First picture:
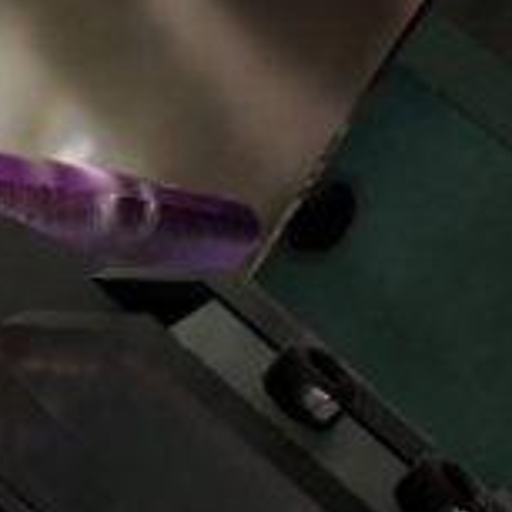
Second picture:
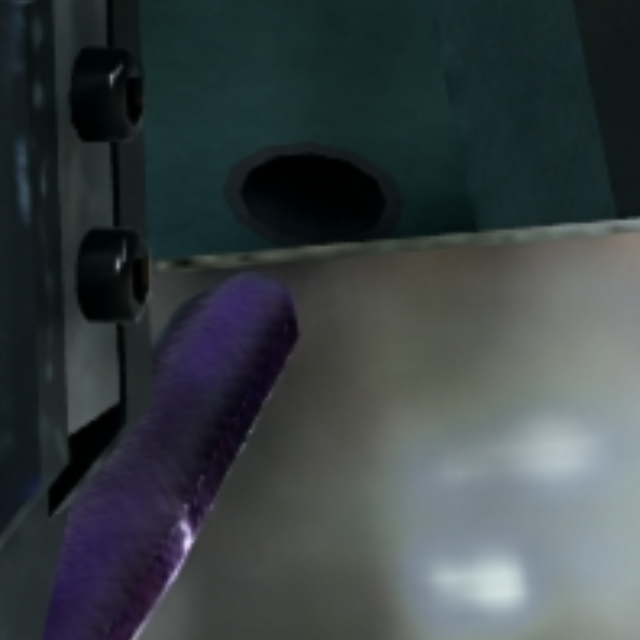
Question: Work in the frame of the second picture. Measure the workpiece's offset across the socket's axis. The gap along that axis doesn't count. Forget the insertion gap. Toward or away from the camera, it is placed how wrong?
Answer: Too much toward the camera

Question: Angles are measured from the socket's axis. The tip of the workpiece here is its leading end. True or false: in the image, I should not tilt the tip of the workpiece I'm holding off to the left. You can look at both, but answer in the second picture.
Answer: False

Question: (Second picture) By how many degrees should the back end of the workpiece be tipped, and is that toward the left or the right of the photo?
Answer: 5.2°, toward the right.

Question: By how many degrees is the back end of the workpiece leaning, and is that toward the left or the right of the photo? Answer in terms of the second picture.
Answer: 5.2°, toward the left.
